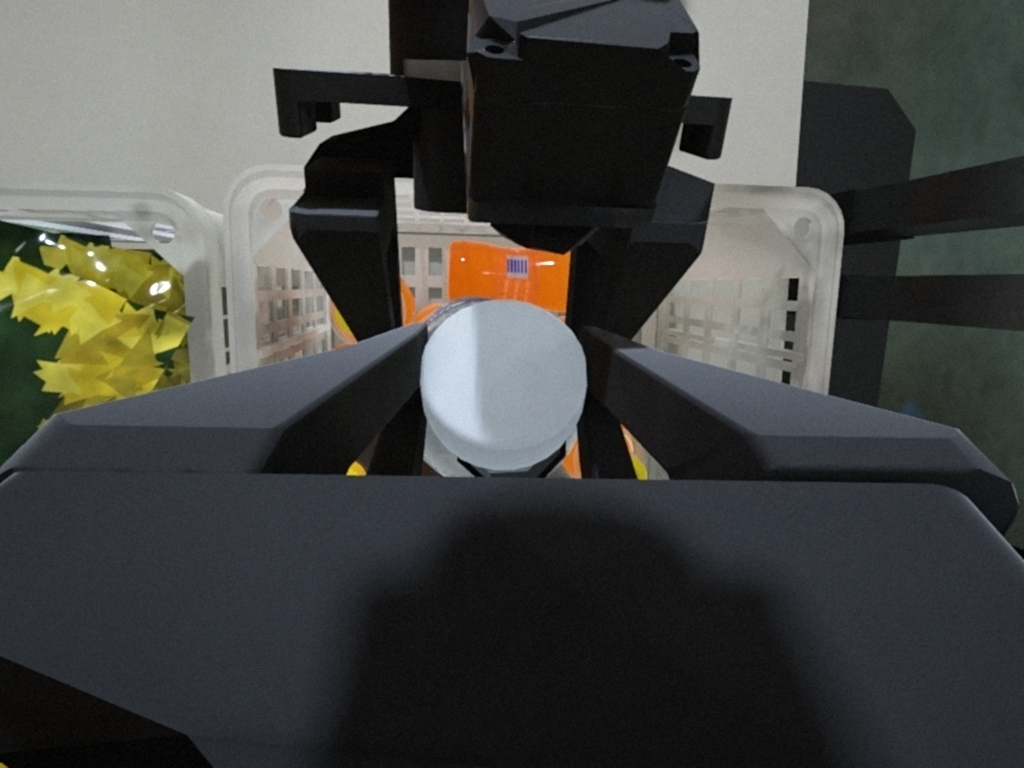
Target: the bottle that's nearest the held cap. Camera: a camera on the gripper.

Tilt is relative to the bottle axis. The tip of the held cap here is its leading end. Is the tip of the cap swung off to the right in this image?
Yes.

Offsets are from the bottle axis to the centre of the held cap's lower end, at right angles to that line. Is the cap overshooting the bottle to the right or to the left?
left

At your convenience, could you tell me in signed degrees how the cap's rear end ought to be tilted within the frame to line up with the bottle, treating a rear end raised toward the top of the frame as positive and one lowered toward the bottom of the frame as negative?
-34°

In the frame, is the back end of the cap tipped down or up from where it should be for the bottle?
up

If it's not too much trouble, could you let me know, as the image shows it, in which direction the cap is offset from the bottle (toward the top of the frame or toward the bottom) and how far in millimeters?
Toward the top of the frame, 10 mm
